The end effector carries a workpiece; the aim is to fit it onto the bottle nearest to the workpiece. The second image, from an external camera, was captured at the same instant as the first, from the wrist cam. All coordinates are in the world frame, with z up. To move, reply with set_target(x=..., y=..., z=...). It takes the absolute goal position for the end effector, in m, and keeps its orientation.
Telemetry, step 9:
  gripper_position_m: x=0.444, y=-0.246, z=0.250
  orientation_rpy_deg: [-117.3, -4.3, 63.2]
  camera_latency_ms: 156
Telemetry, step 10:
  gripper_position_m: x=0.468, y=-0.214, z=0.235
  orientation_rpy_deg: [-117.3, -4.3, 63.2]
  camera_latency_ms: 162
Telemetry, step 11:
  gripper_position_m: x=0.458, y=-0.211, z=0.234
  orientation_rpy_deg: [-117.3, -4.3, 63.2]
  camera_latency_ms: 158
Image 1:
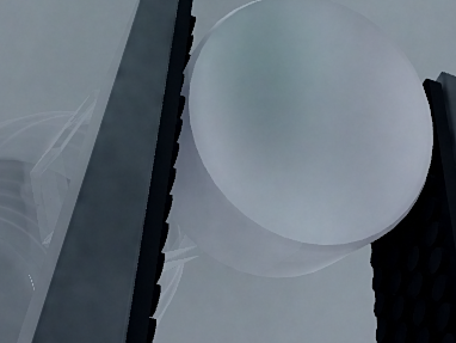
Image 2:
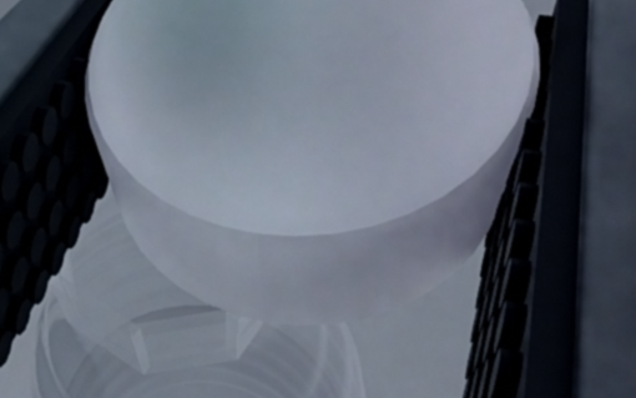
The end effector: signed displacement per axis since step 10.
x=-0.010, y=0.003, z=-0.001
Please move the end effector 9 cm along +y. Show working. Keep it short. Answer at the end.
Now at x=0.458, y=-0.211, z=0.234
Move by x=0.000, y=0.090, z=0.000
x: 0.458 + 0.000 = 0.458
y: -0.211 + 0.090 = -0.121
z: 0.234 + 0.000 = 0.234
Answer: set_target(x=0.458, y=-0.121, z=0.234)
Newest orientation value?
[-117.3, -4.3, 63.2]
